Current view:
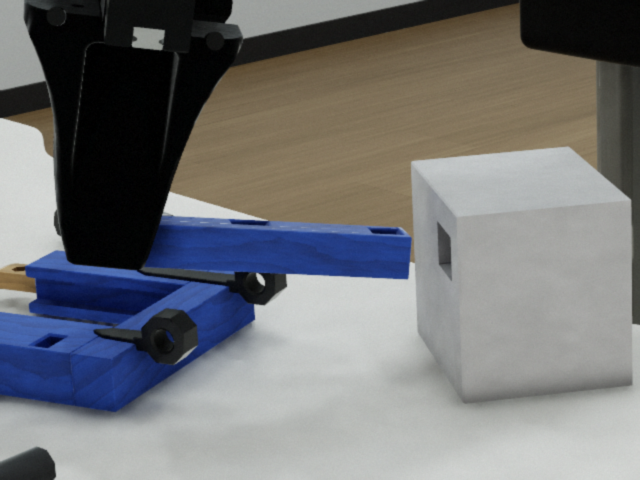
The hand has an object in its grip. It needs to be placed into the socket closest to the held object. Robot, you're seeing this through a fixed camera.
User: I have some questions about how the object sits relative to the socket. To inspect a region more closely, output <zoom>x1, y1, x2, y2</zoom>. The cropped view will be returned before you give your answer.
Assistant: <zoom>180, 80, 510, 410</zoom>
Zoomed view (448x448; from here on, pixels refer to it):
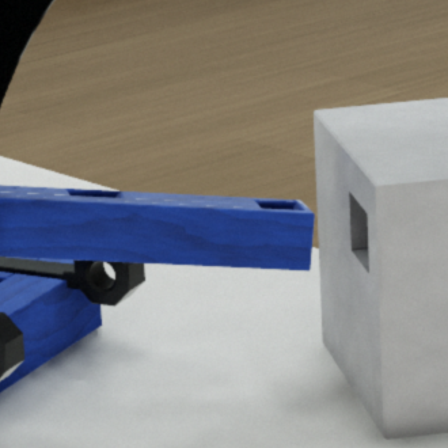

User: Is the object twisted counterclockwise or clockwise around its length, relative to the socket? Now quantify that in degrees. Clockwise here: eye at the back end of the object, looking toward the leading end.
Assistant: Counterclockwise, 6 deg

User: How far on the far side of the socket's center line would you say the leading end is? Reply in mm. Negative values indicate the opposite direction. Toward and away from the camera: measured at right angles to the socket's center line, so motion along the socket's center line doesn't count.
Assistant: +0.2

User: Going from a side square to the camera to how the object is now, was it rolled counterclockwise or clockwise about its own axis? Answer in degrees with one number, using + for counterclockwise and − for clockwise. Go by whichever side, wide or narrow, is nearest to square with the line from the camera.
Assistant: -10
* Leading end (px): [306, 235]
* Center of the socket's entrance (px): [359, 232]
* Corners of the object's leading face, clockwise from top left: [301, 200], [315, 213], [310, 271], [297, 256]
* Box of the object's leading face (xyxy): [297, 200, 315, 271]
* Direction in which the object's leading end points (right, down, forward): [0.99, 0.05, 0.14]
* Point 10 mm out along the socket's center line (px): [311, 236]
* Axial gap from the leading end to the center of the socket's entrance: 11.2 mm
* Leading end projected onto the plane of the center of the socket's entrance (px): [358, 230]
